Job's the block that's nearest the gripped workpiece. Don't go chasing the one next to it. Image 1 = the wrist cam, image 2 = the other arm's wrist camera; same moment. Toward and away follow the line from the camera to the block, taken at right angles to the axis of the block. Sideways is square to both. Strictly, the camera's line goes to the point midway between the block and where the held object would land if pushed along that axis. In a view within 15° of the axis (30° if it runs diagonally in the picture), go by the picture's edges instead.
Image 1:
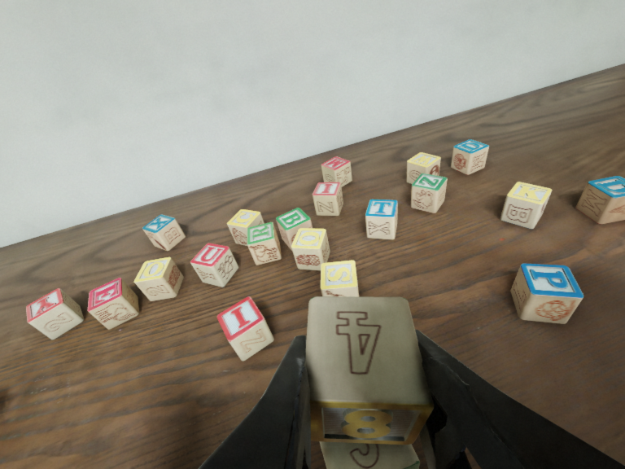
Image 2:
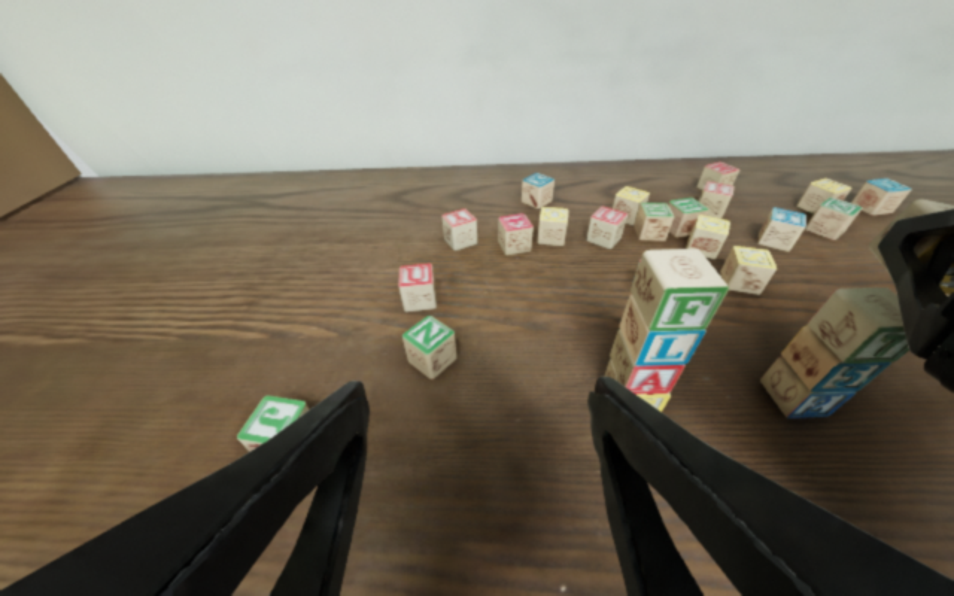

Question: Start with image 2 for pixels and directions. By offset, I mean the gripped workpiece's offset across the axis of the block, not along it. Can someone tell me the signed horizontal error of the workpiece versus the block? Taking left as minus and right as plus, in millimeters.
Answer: -3 mm
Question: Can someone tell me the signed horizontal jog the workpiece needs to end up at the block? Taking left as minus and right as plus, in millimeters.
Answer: +3 mm
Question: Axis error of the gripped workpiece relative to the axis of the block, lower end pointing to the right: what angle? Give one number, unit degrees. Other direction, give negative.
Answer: -6
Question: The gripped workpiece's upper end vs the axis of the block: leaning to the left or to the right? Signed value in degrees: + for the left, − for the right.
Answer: -6
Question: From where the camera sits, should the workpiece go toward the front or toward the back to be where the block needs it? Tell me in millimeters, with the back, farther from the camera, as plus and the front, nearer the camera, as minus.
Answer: -5 mm
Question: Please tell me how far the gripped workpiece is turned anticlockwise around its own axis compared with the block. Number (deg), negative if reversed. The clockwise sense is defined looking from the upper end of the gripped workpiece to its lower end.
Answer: -20
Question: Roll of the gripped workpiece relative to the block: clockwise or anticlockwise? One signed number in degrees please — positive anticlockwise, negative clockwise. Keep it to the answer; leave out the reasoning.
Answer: -20
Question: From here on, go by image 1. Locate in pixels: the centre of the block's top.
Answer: (359,428)
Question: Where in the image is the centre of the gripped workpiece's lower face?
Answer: (356,389)
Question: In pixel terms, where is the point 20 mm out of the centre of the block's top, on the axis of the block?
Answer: (354,407)
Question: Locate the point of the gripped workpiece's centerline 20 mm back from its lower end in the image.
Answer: (360,360)
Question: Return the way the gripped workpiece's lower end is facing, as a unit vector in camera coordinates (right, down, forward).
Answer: [0.05, 0.76, 0.64]
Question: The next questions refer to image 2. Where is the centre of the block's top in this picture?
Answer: (885,305)
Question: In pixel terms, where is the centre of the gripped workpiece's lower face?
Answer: (910,270)
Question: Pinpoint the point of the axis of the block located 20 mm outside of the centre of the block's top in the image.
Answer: (913,276)
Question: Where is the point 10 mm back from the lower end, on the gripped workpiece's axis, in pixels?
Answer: (929,255)
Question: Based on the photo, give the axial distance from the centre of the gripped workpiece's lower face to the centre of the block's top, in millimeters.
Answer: 20
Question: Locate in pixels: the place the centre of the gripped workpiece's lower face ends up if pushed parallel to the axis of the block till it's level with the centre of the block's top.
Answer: (882,299)
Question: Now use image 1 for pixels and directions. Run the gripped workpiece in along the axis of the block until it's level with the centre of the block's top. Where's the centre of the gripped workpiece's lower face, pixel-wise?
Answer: (360,412)
